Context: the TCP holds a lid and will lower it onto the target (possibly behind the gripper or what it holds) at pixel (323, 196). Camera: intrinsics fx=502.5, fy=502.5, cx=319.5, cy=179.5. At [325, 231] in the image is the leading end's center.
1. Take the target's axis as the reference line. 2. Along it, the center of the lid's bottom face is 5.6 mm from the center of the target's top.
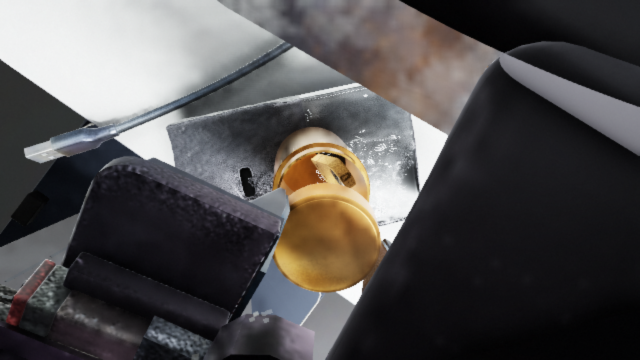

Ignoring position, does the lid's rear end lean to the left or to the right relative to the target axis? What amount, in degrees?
7° left
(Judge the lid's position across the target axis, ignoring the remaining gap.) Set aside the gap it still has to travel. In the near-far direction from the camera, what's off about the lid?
It's too far from the camera.
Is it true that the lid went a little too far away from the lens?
Yes
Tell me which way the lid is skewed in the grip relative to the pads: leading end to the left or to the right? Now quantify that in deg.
0°
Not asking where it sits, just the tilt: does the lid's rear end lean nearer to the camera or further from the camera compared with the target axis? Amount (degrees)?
8° further
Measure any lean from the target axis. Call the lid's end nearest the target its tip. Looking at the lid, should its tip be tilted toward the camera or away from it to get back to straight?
away
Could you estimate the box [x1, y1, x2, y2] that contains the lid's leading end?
[272, 182, 377, 276]
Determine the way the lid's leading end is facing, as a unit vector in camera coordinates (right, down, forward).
[0.00, -0.36, 0.93]
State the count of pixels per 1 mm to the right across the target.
3.1
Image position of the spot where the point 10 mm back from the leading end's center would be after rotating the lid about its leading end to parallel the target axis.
[328, 241]
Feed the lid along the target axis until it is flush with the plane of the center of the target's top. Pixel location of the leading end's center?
[323, 226]
